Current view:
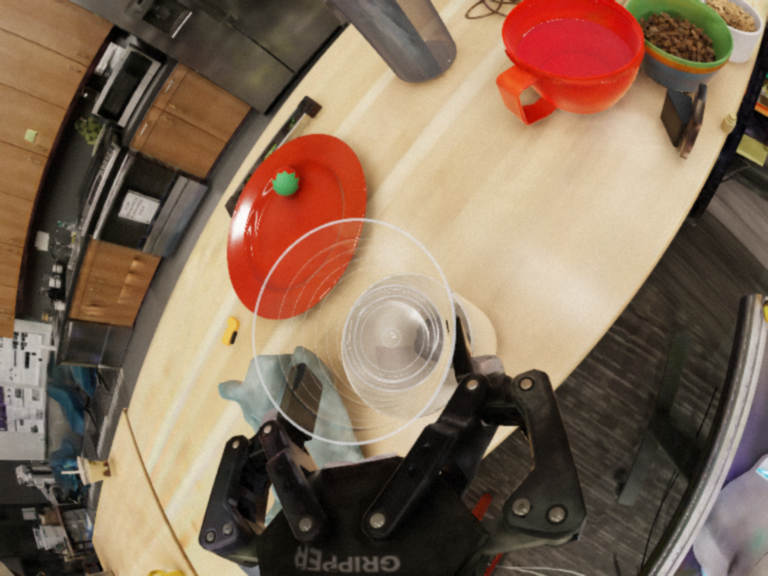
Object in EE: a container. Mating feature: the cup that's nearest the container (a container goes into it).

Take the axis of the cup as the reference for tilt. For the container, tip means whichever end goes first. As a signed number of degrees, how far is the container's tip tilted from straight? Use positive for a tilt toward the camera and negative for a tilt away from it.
-8°

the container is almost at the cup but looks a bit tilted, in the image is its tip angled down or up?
its tip is angled down.

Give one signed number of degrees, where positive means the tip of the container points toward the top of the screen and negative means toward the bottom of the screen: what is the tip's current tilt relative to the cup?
-2

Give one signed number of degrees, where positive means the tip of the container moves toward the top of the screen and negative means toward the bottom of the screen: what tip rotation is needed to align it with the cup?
2

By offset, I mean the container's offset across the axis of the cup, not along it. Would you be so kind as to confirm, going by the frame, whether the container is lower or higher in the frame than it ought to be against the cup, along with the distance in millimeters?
Higher, 4.4 mm

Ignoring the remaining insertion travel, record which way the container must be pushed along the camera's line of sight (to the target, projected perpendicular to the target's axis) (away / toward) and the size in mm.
Away, 7.6 mm

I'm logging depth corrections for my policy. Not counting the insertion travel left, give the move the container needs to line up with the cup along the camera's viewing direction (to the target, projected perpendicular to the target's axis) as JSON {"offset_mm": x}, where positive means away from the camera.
{"offset_mm": 7.6}
